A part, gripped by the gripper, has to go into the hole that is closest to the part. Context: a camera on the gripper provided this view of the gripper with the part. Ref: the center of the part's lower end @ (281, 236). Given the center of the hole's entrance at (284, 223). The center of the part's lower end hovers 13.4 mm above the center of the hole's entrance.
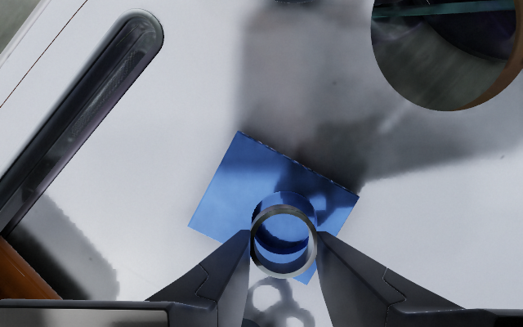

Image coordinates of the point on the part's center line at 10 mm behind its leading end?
(283, 243)
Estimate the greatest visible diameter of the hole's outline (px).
66 px
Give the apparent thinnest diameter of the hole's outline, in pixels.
63 px
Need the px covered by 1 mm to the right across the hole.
2.1
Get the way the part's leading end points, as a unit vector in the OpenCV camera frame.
[0.00, -0.01, 1.00]
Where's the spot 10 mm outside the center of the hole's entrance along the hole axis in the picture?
(286, 231)
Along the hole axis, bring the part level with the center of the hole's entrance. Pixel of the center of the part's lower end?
(278, 224)
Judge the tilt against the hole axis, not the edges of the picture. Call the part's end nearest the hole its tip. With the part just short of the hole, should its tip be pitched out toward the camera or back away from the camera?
Out toward the camera
